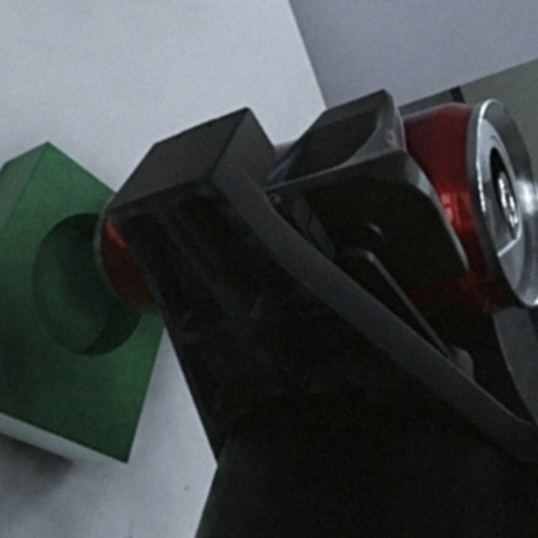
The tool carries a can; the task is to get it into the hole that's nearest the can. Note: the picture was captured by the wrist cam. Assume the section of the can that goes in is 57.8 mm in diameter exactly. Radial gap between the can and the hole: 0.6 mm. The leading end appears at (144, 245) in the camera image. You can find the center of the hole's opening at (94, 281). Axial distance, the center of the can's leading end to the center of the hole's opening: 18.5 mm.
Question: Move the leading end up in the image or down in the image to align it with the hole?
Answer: down
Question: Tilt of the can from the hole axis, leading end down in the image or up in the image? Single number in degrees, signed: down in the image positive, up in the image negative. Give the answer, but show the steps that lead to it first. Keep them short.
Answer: Leading end at (144, 245)
50 mm back along its center line: (232, 235)
If it were straight, that would be at (235, 221)
The difference has a component of 13.1 px down in the image
At about 2.71 px/mm, that's 13.1 / 2.71 = 4.8 mm
Its tail end leans asin(4.8 / 50) = 6° that way, so its leading end points up in the image
Answer: -6
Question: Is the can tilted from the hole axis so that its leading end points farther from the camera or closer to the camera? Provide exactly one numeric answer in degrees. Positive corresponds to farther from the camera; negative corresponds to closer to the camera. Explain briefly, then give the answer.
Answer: If it were straight, the can would be seen about 44° from end-on
It's seen about 40° from end-on
Its tail end leans 44 - 40 = 4° closer to the camera, so its leading end points farther from the camera
Answer: 4
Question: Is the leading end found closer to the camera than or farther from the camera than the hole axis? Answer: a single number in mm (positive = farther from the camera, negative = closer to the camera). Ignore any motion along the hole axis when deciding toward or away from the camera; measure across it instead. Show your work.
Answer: Leading end at (144, 245), hole at (94, 281)
Gap along the axis ≈ 18.5 mm
Pushed straight in, it lands at (116, 253)
Its miss has a component of 27.2 px farther from the camera
Scale that way ≈ 1.84 px/mm
Offset = 27.2 / 1.84 = 14.8 mm
Answer: 14.8
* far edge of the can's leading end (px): (188, 235)
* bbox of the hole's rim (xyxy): [31, 212, 146, 355]
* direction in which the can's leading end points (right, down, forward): [-0.75, 0.18, 0.64]
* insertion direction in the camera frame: [-0.77, 0.28, 0.58]
